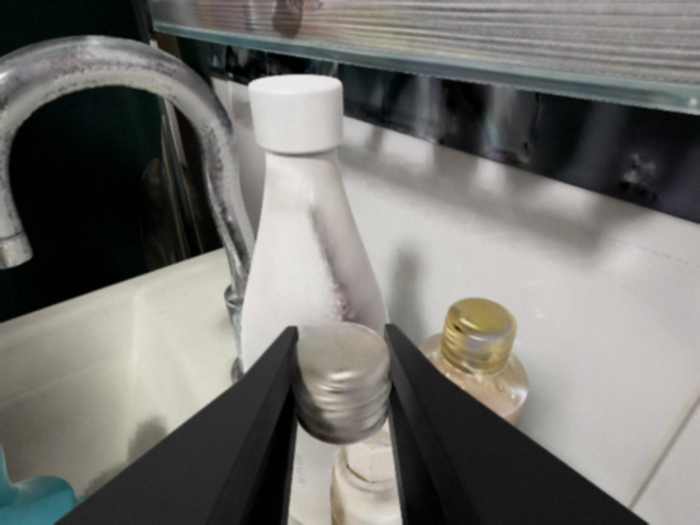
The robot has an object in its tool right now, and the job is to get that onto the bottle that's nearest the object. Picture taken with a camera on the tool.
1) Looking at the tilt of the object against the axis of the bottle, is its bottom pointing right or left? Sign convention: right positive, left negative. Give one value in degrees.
-1
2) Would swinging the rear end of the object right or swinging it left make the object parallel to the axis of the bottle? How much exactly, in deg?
1 deg left
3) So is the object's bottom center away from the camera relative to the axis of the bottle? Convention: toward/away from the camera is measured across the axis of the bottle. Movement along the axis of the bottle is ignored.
No
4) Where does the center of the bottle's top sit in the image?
(376, 423)
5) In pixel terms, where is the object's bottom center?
(341, 402)
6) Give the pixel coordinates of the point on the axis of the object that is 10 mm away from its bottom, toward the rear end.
(342, 377)
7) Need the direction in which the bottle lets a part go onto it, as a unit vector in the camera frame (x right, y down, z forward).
[0.00, 0.84, 0.55]
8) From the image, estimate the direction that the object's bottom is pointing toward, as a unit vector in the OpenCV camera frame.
[-0.02, 0.85, 0.53]
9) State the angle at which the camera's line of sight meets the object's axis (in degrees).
39
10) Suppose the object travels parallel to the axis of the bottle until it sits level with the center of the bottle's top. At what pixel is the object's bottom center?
(342, 442)
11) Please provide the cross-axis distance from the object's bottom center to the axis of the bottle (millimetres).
12
